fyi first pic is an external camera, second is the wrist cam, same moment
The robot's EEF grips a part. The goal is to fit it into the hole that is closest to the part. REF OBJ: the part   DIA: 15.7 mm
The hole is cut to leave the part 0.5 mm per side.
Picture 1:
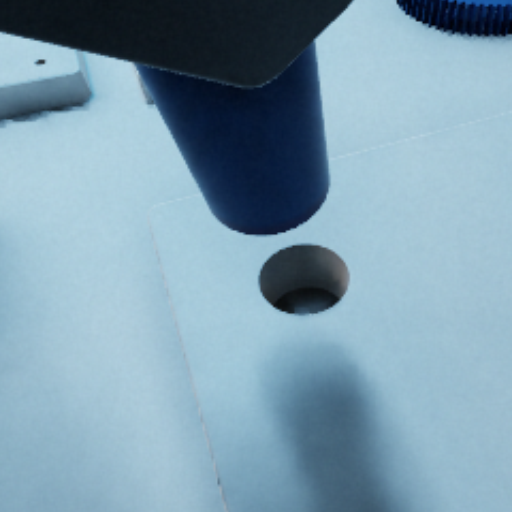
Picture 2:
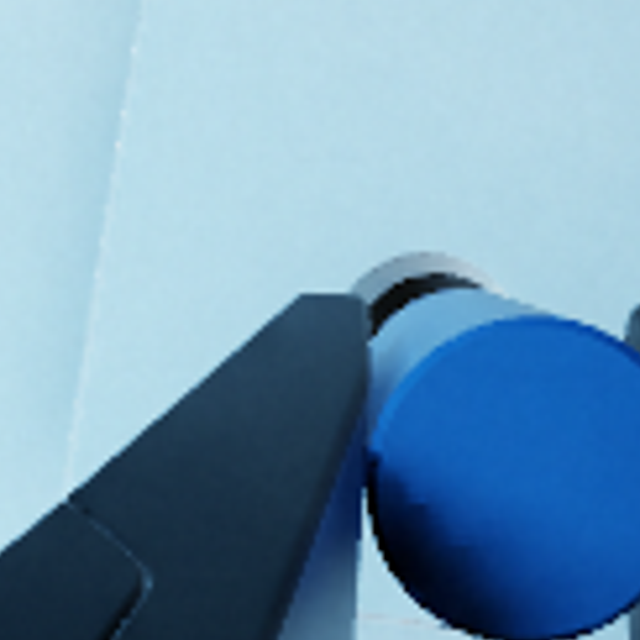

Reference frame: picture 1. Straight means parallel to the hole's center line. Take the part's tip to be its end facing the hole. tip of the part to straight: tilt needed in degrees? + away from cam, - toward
-10°
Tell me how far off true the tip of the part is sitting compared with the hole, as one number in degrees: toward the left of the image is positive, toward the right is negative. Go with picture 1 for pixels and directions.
-5°
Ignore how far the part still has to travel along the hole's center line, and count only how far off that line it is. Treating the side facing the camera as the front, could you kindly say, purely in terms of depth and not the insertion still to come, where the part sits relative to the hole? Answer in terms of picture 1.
In front of it
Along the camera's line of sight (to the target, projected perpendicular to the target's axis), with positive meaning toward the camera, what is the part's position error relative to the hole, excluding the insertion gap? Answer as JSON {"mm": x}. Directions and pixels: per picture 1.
{"mm": 7.0}
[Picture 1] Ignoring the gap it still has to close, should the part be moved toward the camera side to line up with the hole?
No
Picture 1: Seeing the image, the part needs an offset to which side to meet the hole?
The right
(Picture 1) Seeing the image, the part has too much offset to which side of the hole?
The left
